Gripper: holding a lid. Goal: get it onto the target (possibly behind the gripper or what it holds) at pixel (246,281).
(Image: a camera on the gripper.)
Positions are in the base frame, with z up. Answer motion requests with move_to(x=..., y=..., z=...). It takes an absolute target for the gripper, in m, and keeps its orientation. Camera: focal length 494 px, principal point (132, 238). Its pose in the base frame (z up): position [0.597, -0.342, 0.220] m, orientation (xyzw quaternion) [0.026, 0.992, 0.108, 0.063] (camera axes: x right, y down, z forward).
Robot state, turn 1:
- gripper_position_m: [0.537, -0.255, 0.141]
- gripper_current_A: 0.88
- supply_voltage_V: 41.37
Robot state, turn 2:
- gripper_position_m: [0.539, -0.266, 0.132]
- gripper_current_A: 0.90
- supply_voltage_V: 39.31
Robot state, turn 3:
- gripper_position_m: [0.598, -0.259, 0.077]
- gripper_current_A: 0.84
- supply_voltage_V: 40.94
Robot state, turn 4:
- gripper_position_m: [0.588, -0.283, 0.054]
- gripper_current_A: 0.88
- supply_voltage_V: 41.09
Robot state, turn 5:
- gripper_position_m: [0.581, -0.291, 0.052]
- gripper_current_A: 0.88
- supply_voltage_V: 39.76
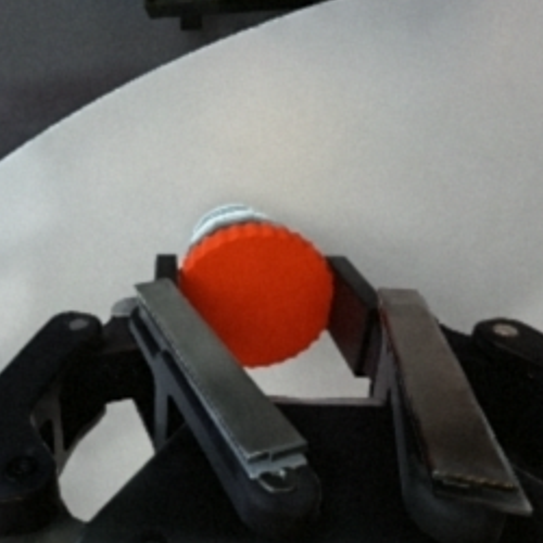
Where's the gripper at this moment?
[0.581, -0.291, 0.052]
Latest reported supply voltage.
39.76 V
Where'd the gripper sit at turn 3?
[0.598, -0.259, 0.077]
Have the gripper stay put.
move_to(x=0.581, y=-0.291, z=0.052)
